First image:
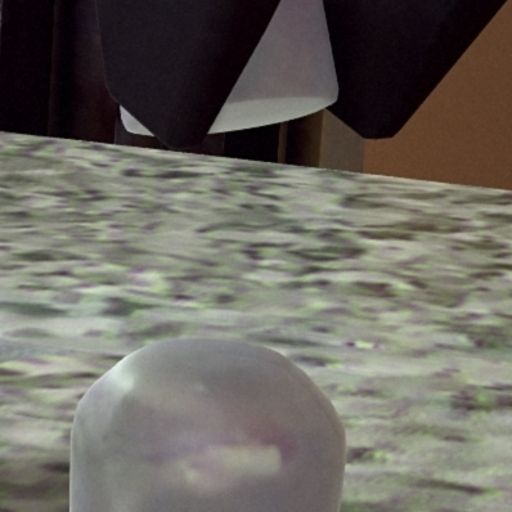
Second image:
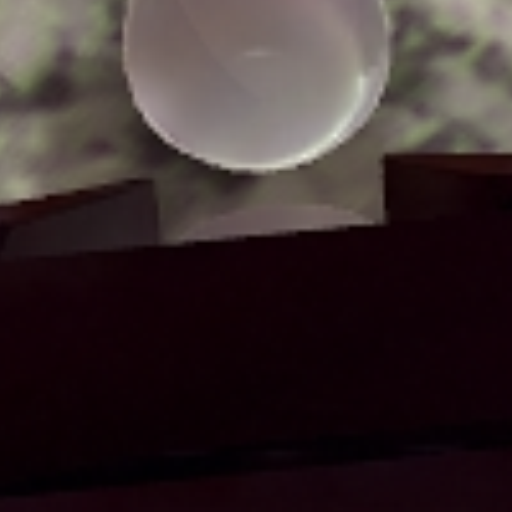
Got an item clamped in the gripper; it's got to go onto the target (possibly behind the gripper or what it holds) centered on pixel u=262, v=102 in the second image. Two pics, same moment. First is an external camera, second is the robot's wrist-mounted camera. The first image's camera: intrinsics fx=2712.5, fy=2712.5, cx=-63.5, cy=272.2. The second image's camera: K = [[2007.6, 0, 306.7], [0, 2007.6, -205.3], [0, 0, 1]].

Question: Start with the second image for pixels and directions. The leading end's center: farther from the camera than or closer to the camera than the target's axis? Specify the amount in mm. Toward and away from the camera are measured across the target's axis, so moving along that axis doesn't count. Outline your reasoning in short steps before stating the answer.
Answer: The second image: leading end at (277, 260), target at (262, 102)
The first image: leading end at (231, 117), target at (214, 352)
Let g be the gap along the axis, d the offset away from the second image's camera, and s the offset to the right in the second image
s ≈ 0.1 mm
In the second image it looks 14.9 mm out along the axis: 0.59 g + 0.81 d = 14.9
In the first image it looks 24.6 mm out along the axis: 0.97 g + 0.21 d - 0.14 s = 24.6
Solving: g = 25.4 mm, d = -0.1 mm
=> Closer, 0.1 mm
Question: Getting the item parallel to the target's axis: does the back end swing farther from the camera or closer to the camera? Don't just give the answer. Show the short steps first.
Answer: If it were straight, the item would be seen about 40° from end-on
It's seen about 62° from end-on
Its back end leans 62 - 40 = 22° farther from the camera, so its leading end points closer to the camera
=> Closer
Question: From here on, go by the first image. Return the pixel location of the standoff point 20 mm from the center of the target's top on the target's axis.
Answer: (227, 168)
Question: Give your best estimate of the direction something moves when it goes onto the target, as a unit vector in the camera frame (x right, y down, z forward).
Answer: [-0.04, 0.97, 0.23]
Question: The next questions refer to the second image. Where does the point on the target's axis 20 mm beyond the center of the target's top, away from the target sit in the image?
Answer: (272, 224)
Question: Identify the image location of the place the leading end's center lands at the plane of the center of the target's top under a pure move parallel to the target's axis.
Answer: (263, 101)
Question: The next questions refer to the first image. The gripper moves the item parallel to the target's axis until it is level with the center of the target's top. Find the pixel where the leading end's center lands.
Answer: (214, 352)
